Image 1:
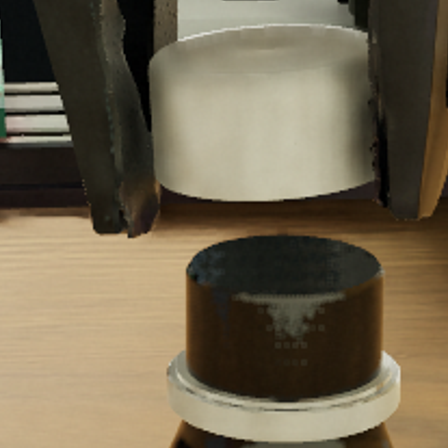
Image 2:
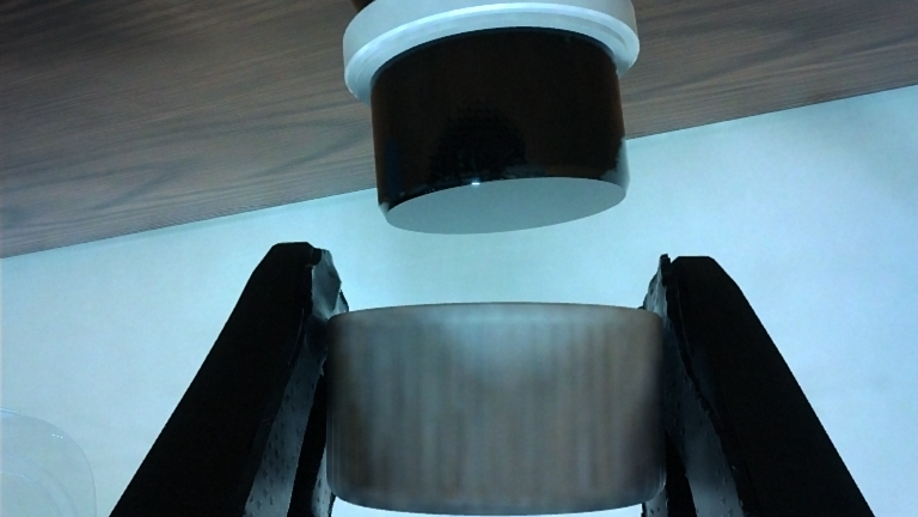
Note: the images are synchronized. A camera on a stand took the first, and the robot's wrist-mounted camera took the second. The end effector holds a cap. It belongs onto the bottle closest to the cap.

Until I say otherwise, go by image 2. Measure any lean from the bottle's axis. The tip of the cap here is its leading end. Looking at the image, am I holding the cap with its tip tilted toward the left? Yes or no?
No

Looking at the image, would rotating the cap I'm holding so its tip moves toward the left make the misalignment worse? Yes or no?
No

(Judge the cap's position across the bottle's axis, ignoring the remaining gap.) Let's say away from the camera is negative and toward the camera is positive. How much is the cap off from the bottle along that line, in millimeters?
+4 mm

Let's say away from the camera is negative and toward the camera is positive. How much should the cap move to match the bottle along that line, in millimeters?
-4 mm

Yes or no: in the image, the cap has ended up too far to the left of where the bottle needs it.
Yes

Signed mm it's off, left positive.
2 mm
